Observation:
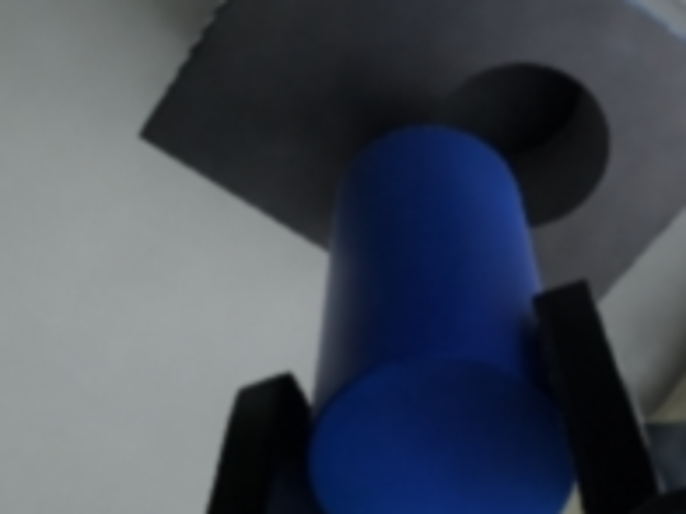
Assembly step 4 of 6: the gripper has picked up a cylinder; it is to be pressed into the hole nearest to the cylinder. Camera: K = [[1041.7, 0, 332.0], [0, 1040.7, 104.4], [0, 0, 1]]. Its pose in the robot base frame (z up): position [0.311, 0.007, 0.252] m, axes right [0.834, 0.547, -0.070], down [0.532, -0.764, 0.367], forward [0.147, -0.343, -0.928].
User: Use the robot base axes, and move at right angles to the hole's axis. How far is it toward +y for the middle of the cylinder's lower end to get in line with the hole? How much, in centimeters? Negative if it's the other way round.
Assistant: 1.35
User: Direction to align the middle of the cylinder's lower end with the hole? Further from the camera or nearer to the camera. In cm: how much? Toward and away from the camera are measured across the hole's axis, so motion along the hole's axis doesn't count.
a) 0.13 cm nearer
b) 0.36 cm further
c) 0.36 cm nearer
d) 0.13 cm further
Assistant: c
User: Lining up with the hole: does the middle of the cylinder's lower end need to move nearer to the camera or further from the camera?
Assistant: Nearer
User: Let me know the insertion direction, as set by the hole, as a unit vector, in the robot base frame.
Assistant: [0.00, 0.00, -1.00]
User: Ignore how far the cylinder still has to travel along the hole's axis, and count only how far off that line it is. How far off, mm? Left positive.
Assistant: 16.0 mm
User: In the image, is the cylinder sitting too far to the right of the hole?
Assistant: No
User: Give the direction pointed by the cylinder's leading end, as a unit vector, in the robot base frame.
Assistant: [-0.02, 0.02, -1.00]
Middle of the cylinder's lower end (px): x=427, y=208
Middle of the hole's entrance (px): x=517, y=148
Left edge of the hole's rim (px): x=427, y=159
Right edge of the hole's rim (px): x=610, y=137
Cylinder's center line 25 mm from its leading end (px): x=431, y=295
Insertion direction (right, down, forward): [0.07, -0.37, 0.93]
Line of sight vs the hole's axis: 25 degrees
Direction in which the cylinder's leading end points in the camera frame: [0.06, -0.39, 0.92]
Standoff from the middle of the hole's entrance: 1.10 cm
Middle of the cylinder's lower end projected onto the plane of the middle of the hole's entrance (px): x=426, y=179
